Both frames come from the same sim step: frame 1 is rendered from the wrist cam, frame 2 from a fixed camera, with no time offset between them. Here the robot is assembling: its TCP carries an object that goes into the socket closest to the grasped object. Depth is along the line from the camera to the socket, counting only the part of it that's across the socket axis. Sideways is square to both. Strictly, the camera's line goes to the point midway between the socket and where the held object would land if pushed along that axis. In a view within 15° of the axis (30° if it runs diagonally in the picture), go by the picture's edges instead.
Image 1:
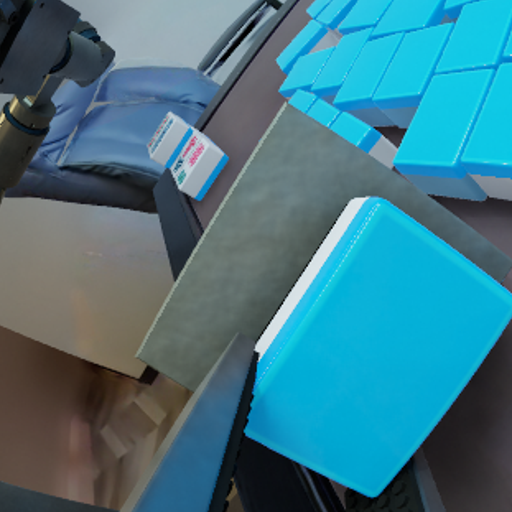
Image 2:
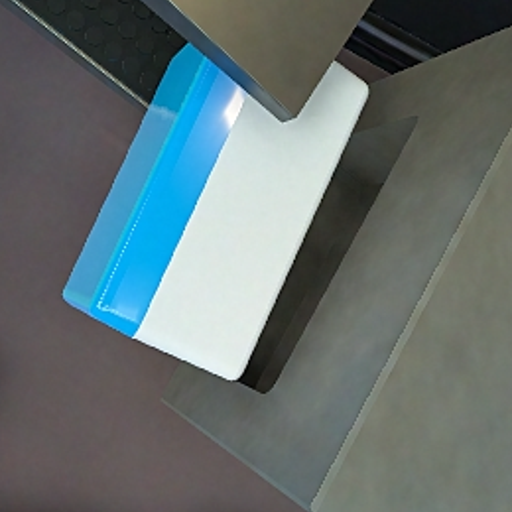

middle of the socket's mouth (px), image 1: x=355, y=327
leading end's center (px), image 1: x=357, y=330
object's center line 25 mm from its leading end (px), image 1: x=381, y=368
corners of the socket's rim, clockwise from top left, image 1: x=351, y=196, x=472, y=280, x=355, y=435, x=237, y=369
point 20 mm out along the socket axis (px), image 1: x=365, y=358
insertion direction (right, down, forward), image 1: [0.03, -0.22, 0.97]
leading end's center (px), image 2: x=263, y=235
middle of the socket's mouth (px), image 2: x=294, y=251
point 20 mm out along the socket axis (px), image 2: x=206, y=189
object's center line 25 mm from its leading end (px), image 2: x=136, y=164
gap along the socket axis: 0.74 cm
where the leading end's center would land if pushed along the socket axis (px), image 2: x=294, y=257
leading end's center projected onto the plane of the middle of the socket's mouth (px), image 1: x=353, y=320
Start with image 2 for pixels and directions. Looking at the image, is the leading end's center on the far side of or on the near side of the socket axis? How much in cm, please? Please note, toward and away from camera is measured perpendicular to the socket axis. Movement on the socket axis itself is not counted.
near side, 0.15 cm
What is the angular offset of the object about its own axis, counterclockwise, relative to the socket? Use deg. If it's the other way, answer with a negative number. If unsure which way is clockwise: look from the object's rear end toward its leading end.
0
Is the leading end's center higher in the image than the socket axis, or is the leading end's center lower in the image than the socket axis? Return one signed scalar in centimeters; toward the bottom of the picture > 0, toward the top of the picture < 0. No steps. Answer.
+0.09
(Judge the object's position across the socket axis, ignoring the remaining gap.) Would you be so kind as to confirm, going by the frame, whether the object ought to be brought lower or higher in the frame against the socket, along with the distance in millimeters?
Higher, 0.9 mm
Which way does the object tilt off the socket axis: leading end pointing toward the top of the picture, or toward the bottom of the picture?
up
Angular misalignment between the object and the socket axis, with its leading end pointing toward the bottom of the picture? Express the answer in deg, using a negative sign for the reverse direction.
-5
